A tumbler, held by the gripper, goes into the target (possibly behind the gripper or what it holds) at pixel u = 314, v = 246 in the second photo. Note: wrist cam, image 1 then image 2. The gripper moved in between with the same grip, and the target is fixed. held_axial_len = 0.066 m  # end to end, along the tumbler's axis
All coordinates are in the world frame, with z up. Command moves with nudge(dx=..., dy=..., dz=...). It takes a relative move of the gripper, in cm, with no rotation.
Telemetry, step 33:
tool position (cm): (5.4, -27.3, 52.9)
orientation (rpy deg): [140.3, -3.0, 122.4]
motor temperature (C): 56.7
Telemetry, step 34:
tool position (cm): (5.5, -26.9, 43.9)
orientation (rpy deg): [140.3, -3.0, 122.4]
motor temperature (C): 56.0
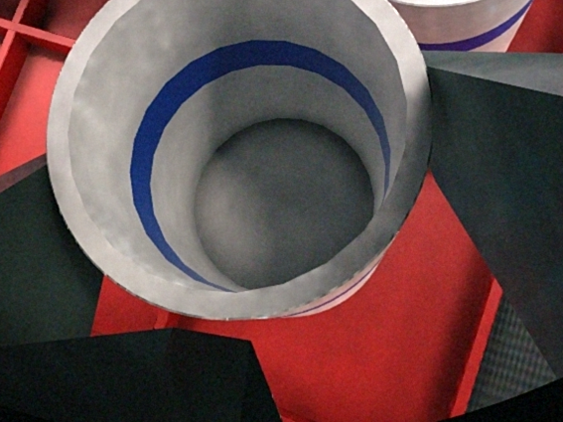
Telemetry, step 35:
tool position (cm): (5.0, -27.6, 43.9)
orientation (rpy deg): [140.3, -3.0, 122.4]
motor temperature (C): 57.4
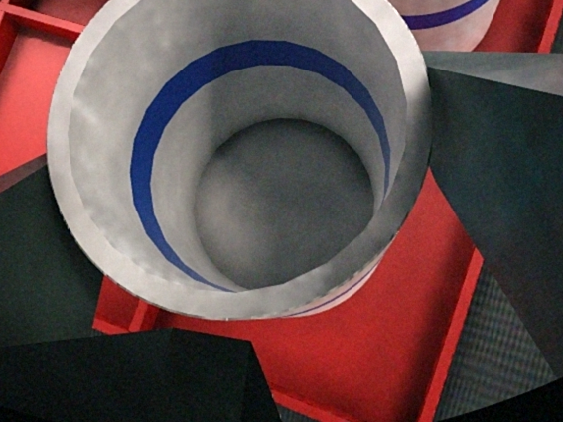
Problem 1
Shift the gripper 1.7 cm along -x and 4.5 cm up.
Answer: nudge(dx=-1.7, dy=0.0, dz=4.5)
